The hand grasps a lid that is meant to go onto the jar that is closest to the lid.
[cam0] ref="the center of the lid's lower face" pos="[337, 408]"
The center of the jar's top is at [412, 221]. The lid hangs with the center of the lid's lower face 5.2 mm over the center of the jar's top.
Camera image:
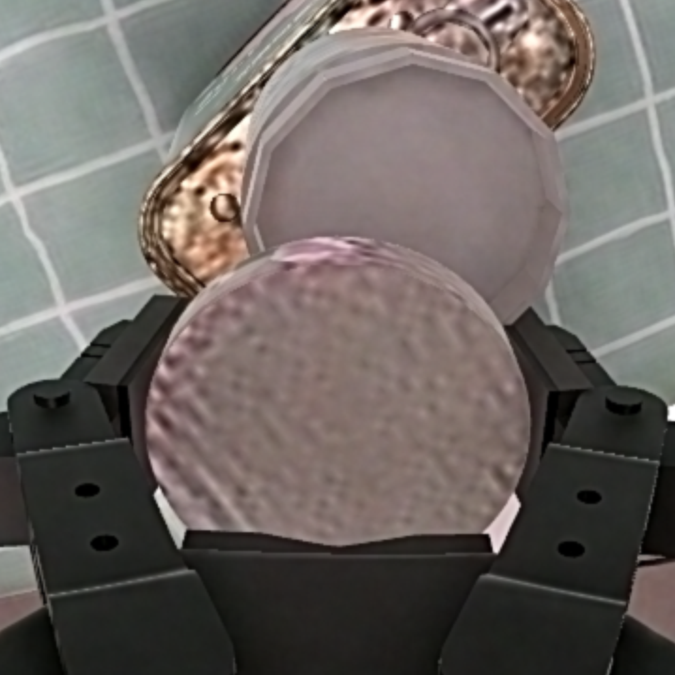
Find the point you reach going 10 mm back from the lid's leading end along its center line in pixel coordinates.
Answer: [337, 442]
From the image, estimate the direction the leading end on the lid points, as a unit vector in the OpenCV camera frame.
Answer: [0.04, -0.25, 0.97]
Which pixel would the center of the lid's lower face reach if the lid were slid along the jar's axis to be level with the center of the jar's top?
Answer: [334, 391]
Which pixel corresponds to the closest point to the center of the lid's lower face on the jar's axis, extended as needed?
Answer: [419, 233]
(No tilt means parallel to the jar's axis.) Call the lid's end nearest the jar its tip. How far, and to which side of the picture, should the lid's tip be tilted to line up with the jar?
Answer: 5.6° to the left
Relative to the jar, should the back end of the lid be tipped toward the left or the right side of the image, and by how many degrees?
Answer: Toward the right side, 5.6 degrees
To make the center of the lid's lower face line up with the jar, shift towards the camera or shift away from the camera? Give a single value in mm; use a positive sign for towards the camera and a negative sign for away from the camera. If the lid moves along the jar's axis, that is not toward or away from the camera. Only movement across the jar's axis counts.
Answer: 22
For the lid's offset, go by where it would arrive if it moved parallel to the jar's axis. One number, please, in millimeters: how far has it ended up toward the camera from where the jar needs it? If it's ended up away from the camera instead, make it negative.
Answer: -22 mm
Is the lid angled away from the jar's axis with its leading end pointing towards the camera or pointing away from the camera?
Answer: Away
